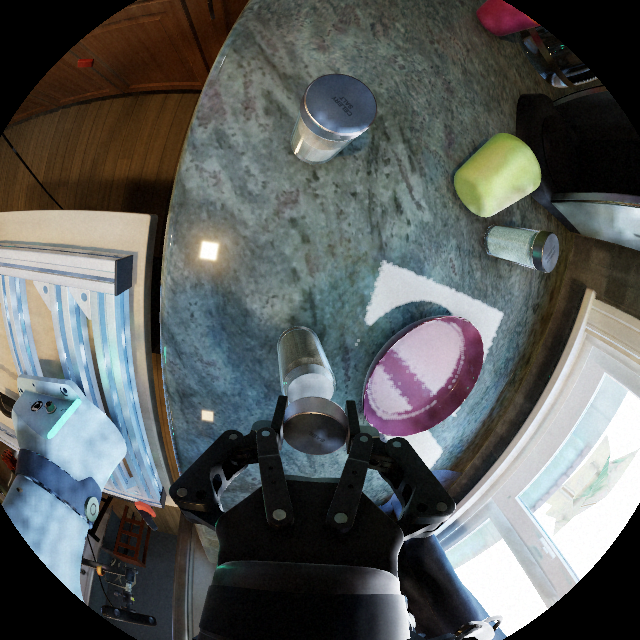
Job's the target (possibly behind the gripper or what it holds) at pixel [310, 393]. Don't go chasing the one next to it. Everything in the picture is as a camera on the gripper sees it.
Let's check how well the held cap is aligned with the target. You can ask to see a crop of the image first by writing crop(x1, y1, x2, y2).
crop(240, 330, 370, 460)
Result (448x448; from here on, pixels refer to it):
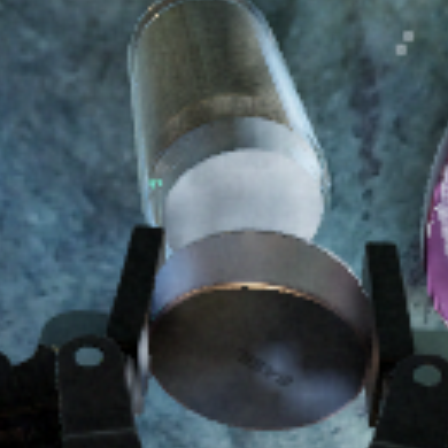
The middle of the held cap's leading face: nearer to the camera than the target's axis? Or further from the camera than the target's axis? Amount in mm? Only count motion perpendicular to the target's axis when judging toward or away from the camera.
5.5 mm further
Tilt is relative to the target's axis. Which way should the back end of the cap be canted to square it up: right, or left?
It should be canted right.
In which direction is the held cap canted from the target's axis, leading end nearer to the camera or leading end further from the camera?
further
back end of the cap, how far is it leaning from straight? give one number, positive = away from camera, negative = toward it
-4°
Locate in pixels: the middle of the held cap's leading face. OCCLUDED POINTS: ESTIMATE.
x=259, y=311
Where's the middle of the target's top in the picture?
x=243, y=220
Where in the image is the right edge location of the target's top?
x=331, y=196
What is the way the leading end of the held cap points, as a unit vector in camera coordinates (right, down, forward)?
[0.07, -0.36, 0.93]
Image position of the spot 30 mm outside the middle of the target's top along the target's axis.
x=269, y=313
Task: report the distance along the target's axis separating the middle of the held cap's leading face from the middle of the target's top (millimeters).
23.5
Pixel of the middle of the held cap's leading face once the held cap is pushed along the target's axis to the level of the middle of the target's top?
x=240, y=240
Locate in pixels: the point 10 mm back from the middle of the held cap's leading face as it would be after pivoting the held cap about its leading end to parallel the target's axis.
x=269, y=345
